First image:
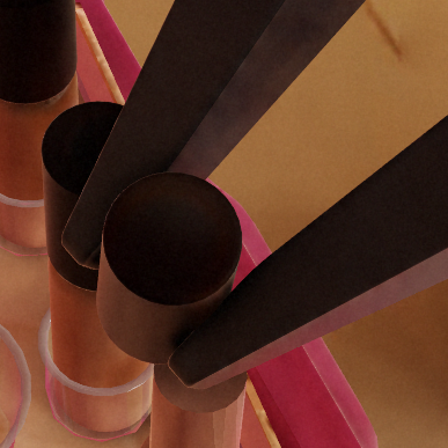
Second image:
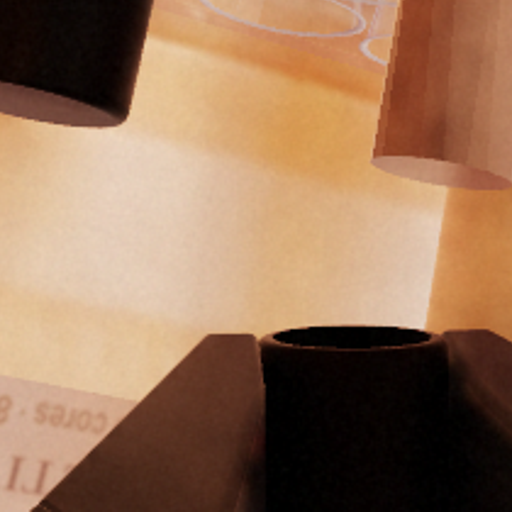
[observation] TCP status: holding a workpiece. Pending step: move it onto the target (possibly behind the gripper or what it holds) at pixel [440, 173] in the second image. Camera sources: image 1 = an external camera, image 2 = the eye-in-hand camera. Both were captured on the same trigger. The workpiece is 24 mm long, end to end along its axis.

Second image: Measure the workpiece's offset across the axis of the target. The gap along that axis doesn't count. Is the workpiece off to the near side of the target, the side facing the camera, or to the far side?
far
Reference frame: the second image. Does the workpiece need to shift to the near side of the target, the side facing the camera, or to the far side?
near
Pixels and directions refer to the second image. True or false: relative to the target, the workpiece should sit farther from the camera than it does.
False
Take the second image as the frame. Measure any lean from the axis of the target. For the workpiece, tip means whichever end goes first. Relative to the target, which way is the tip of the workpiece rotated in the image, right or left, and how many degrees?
Left, 10 degrees
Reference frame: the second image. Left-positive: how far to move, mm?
-4.6 mm
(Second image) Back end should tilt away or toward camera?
toward
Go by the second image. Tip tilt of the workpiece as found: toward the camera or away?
As found, the tip is tilted 11° toward the camera.
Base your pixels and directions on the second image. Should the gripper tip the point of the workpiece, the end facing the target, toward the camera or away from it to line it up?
Away from it
